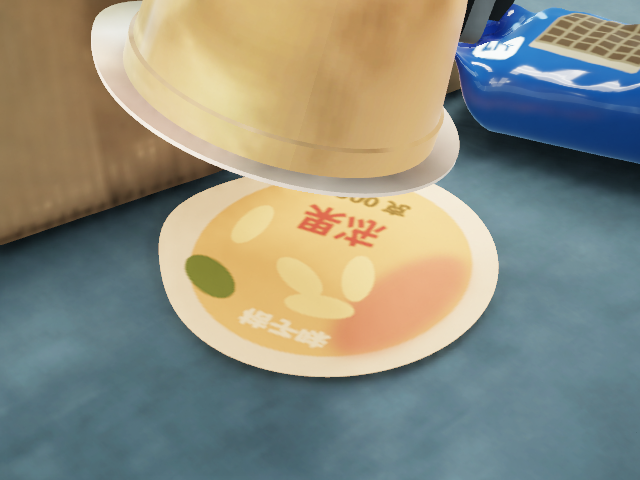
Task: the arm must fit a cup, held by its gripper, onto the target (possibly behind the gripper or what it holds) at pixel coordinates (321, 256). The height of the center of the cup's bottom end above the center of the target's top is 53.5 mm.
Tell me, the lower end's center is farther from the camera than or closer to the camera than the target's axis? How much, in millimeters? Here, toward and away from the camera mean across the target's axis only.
closer, 2.5 mm

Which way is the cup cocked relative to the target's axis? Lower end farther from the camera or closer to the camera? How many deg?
closer, 6°

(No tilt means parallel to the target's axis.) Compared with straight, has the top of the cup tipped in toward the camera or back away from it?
It has tipped 6 degrees back away from the camera.

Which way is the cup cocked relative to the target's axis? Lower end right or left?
left

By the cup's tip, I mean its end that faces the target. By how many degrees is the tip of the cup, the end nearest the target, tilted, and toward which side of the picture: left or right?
18° to the left
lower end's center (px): (271, 89)
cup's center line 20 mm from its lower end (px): (294, 11)
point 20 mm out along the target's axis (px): (319, 195)
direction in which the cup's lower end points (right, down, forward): [-0.28, 0.81, 0.51]
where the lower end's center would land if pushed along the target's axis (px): (282, 264)
